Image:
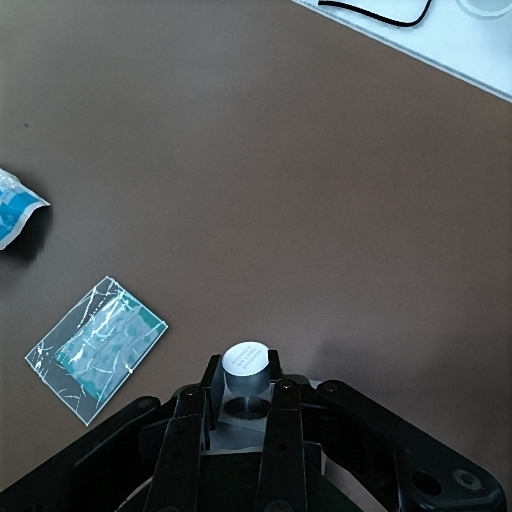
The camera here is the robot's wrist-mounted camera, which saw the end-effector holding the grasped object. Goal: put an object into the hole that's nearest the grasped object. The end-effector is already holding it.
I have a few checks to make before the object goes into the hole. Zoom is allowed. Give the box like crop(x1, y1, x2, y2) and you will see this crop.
crop(190, 340, 300, 450)
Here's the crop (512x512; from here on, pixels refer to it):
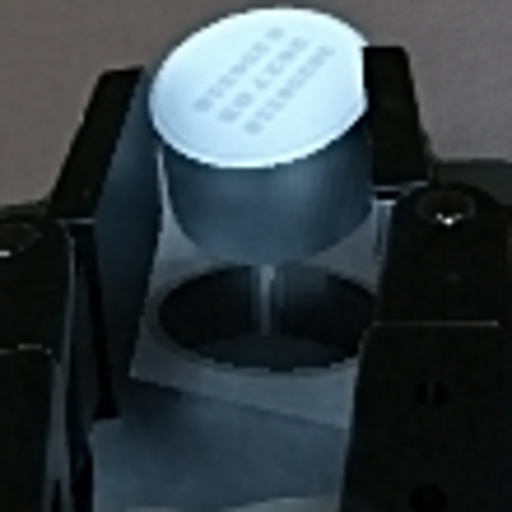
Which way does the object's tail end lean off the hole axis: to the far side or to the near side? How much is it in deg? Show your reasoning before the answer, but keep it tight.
If it were straight, the object would be seen about 73° from end-on
It's seen about 47° from end-on
Its tail end leans 73 - 47 = 26° to the near side, so its leading end points to the far side
=> Near side, 26°
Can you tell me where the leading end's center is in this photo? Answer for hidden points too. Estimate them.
(278, 172)
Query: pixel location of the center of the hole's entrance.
(274, 312)
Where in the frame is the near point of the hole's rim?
(271, 370)
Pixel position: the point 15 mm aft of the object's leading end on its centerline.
(263, 81)
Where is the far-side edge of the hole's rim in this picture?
(275, 265)
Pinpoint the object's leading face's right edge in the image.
(386, 162)
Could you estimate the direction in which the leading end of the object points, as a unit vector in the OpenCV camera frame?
[0.12, 0.95, 0.29]
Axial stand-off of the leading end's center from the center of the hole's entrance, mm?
17.6 mm
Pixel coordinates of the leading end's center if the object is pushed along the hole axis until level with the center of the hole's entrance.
(272, 312)
